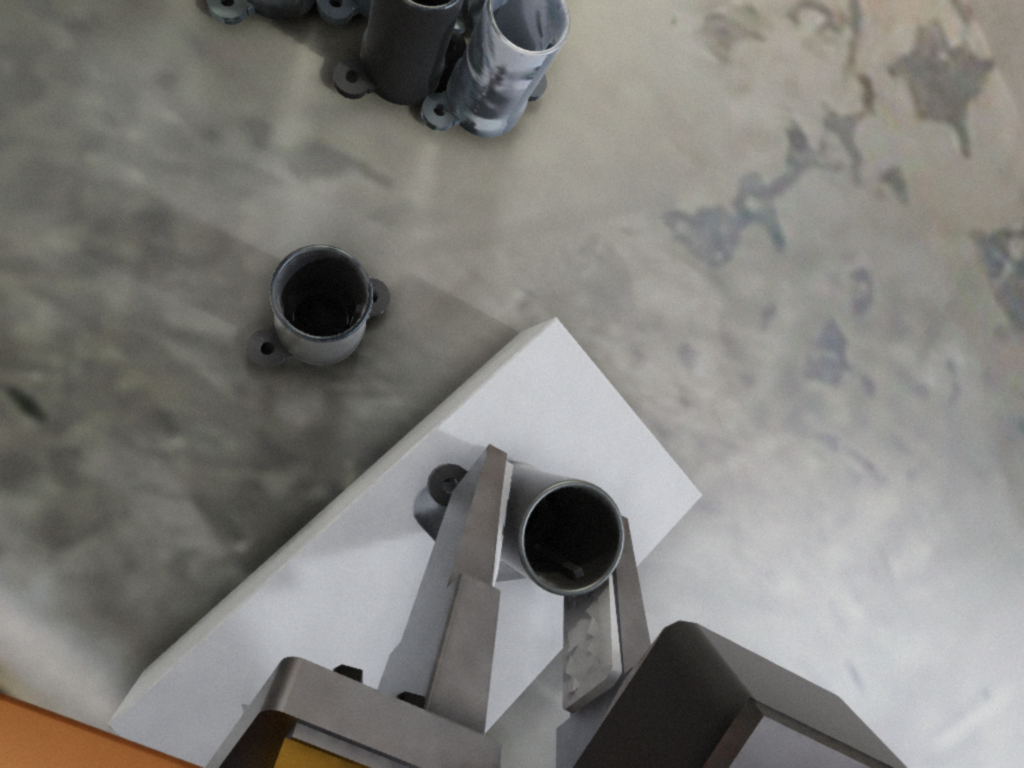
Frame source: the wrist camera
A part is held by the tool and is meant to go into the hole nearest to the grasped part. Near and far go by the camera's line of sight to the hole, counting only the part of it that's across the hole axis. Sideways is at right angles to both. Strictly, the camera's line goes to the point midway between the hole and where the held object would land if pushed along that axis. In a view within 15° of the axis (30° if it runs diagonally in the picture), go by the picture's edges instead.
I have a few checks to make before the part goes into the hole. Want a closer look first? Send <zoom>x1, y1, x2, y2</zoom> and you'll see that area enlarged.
<zoom>310, 290, 670, 650</zoom>
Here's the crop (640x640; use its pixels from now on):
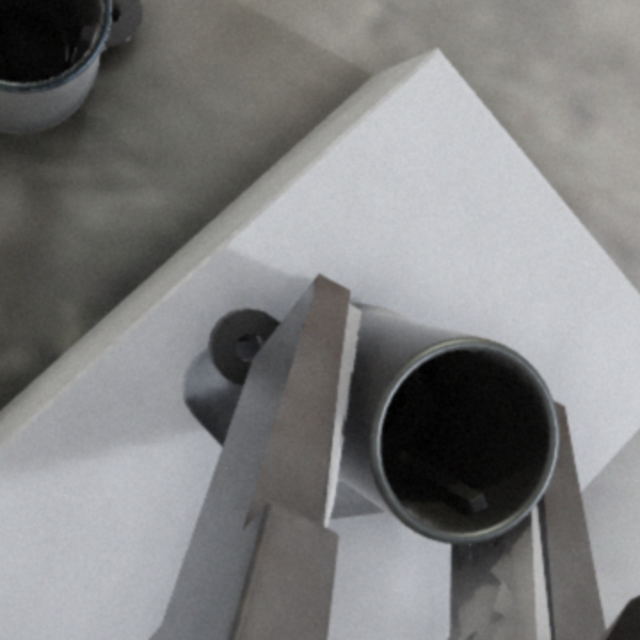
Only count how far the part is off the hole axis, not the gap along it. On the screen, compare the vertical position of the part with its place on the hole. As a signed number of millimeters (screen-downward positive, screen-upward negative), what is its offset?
-5.6 mm
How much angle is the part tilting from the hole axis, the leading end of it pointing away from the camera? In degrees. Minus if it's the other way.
0
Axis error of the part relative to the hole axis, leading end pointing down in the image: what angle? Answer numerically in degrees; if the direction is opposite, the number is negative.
0
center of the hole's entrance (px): [334, 426]
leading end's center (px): [347, 386]
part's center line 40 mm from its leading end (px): [451, 433]
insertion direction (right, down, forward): [-0.29, 0.05, 0.96]
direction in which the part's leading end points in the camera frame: [-0.29, 0.06, 0.96]
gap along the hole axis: 0.5 mm
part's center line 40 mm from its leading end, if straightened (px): [450, 433]
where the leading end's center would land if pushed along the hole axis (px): [346, 386]
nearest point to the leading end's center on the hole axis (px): [335, 426]
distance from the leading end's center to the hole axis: 5.7 mm
